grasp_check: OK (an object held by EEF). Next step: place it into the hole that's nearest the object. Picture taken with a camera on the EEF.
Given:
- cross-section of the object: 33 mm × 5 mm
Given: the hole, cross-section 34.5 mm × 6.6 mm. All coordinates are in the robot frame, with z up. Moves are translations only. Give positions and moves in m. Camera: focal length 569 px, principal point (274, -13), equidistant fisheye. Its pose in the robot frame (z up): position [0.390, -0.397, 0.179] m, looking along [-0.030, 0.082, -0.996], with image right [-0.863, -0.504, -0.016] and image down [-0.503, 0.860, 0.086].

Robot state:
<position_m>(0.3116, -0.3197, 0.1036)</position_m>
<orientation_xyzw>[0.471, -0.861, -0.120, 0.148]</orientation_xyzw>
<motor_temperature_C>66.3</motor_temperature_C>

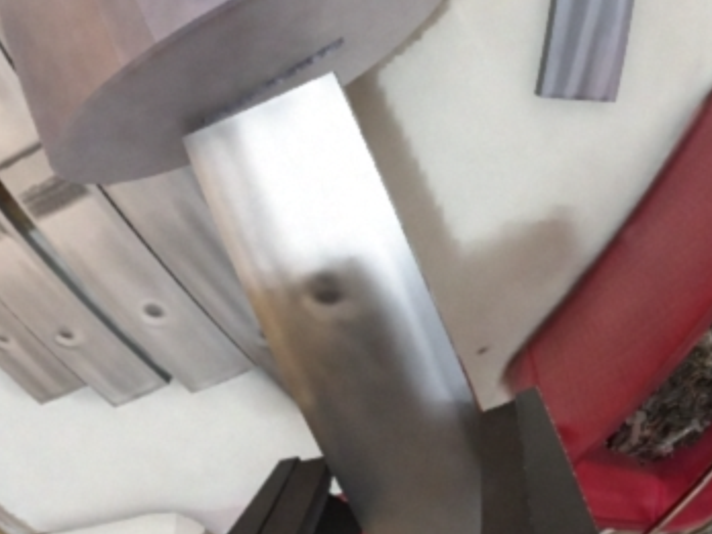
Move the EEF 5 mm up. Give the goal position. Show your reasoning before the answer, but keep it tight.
Now at (0.3116, -0.3197, 0.1036)
Move by (0.0000, 0.0000, 0.0050)
x: 0.3116 + 0.0000 = 0.3116
y: -0.3197 + 0.0000 = -0.3197
z: 0.1036 + 0.0050 = 0.1086
So: (0.3116, -0.3197, 0.1086)
